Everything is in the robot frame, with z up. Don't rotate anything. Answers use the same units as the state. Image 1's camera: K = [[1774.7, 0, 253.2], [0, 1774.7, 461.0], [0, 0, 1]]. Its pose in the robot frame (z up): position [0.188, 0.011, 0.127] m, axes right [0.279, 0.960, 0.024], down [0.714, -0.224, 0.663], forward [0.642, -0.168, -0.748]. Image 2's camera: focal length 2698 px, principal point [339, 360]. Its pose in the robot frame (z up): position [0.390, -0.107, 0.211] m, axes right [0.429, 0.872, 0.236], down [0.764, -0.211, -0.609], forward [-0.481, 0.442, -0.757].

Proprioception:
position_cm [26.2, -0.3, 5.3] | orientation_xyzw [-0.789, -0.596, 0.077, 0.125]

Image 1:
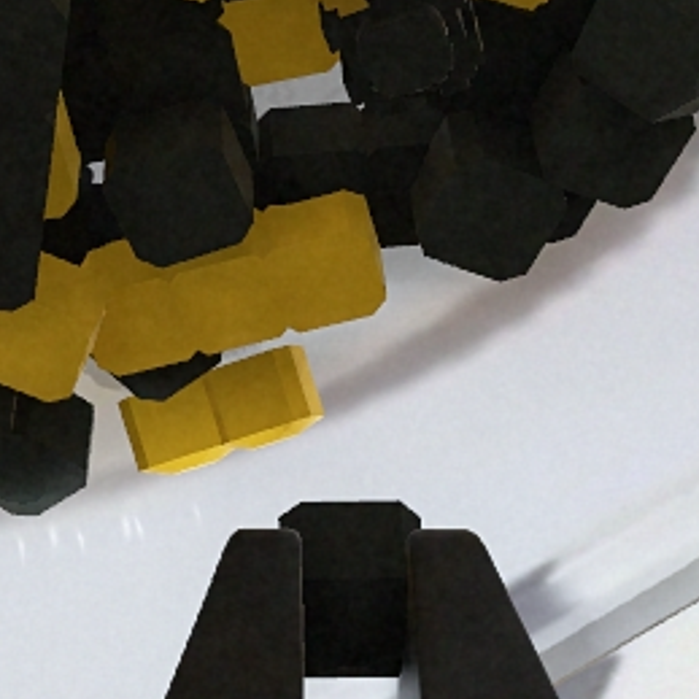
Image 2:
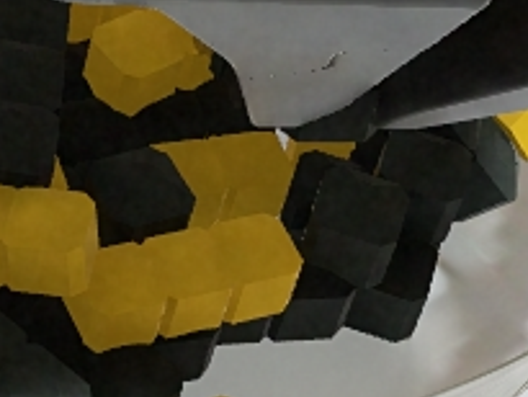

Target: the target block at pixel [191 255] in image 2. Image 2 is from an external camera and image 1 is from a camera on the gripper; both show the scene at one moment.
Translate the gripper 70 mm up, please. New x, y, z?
[26.2, -0.3, 12.3]
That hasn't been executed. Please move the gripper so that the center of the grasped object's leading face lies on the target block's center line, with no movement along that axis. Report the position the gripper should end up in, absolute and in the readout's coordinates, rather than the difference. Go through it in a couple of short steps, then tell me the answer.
Now at [26.2, -0.3, 5.3]
Move by [-0.3, -0.6, 0.0]
x: 26.2 - 0.3 = 25.9
y: -0.3 - 0.6 = -0.9
z: 5.3 + 0.0 = 5.3
Answer: [25.9, -0.9, 5.3]
